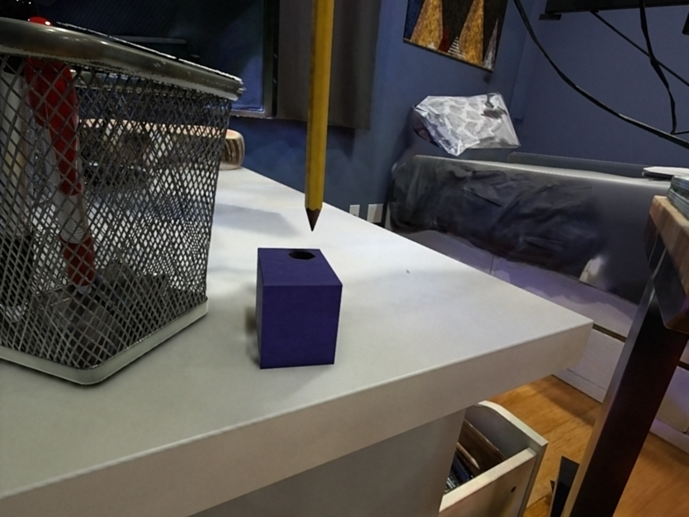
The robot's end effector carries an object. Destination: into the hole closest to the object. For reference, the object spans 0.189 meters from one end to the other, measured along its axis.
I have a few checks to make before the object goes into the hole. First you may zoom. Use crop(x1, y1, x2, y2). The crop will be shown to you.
crop(250, 170, 370, 290)
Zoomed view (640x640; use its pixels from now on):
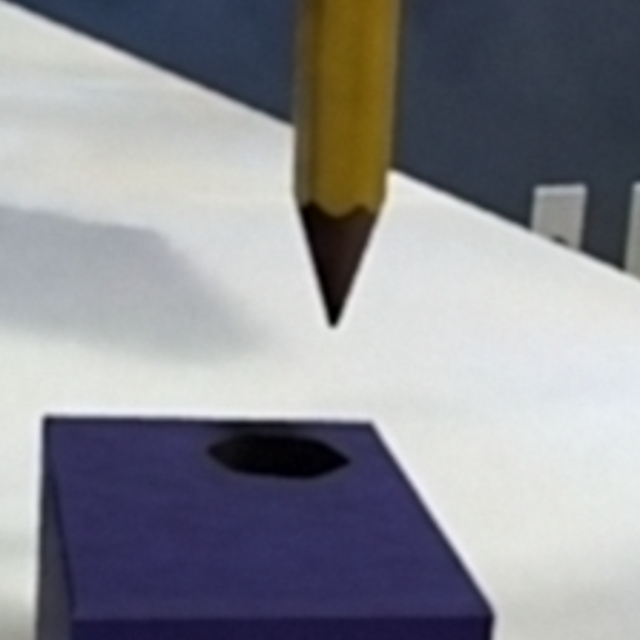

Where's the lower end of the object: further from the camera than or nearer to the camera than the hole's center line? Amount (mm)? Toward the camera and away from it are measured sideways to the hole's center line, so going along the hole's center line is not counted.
0.3 mm nearer

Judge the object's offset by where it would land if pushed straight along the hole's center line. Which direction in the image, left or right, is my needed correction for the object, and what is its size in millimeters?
Left, 4.0 mm

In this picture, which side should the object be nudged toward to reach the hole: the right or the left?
It should be nudged toward the left.

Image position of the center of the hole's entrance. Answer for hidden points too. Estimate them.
(278, 455)

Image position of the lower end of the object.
(333, 328)

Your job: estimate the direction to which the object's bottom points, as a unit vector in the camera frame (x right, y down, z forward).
[-0.08, 0.94, 0.34]

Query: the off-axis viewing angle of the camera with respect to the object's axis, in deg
74

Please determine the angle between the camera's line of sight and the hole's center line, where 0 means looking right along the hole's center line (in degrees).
72

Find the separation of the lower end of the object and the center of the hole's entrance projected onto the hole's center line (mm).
12.1

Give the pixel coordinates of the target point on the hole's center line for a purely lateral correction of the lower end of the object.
(287, 323)

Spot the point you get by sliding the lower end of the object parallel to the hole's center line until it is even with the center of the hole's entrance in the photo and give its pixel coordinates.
(323, 460)

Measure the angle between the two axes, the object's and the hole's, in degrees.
2
